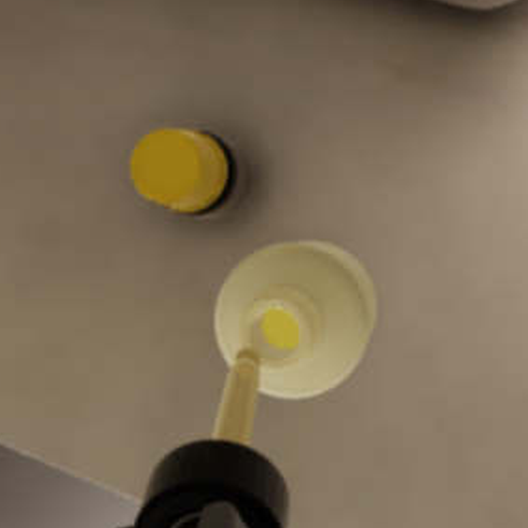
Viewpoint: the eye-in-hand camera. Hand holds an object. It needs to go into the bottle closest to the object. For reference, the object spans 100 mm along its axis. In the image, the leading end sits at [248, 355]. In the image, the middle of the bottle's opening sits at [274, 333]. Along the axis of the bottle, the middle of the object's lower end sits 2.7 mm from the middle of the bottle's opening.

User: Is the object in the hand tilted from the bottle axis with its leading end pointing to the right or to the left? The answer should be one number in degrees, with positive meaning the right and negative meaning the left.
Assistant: -6

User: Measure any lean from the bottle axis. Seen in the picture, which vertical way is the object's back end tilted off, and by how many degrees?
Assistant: Down, 15°

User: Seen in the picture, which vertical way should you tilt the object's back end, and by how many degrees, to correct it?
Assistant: Up, 15°

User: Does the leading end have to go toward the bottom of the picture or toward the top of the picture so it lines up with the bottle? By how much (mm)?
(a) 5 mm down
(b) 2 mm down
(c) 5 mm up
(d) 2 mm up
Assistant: c

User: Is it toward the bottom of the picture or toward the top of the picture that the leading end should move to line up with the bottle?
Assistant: Up
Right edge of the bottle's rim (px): [299, 334]
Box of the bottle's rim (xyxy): [249, 308, 299, 358]
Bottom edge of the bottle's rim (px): [274, 358]
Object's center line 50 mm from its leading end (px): [225, 466]
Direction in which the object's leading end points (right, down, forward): [0.12, -0.28, 0.95]
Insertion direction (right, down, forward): [0.23, -0.02, 0.97]
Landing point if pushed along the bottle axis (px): [250, 354]
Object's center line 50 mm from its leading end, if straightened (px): [192, 395]
